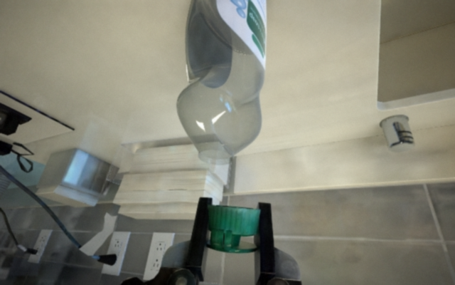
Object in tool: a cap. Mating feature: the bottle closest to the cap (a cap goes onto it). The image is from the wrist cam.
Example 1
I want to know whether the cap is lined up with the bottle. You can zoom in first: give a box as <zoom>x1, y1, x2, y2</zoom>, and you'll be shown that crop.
<zoom>150, 80, 350, 280</zoom>
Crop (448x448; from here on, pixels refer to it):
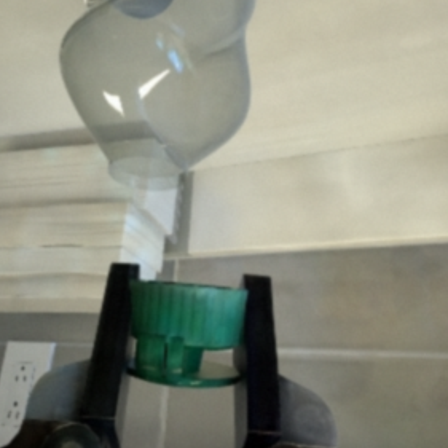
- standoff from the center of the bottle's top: 36 mm
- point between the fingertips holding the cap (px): (187, 286)
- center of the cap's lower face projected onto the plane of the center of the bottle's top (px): (197, 154)
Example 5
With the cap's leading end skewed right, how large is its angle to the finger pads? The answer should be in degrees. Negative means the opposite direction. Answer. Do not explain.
0
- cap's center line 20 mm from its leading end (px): (181, 371)
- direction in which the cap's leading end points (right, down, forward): [0.09, -0.96, 0.25]
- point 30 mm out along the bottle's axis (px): (136, 262)
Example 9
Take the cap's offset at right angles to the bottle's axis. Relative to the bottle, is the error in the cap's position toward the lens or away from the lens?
Toward the lens
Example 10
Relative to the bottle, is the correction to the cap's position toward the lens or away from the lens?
Away from the lens
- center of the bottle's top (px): (148, 162)
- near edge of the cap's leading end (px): (191, 285)
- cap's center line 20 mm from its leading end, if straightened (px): (181, 372)
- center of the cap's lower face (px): (188, 284)
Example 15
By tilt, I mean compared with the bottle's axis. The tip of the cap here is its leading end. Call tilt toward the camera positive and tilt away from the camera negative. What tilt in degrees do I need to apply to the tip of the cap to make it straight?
-14°
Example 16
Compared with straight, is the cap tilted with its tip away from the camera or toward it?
It's tilted with its tip toward the camera.
